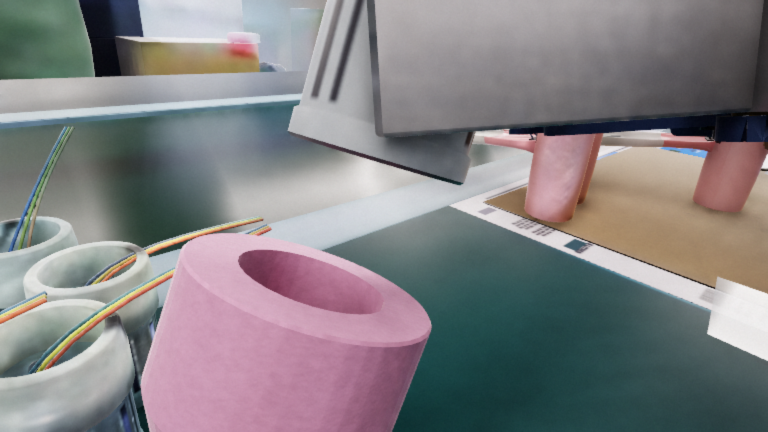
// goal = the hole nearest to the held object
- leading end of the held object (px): (376,160)
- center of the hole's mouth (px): (314,278)
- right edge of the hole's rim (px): (385,302)
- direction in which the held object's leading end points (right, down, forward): [-0.28, 0.95, 0.13]
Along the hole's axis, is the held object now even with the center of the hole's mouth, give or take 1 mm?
no
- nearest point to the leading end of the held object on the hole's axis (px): (358,153)
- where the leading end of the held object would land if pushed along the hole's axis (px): (324,305)
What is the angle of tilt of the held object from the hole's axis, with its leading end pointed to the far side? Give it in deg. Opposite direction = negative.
0.6
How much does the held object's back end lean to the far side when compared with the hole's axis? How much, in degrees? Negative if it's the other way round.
-0.6
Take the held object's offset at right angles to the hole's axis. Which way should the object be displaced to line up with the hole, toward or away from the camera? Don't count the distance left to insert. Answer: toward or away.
away
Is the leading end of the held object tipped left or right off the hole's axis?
right
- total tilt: 3.4°
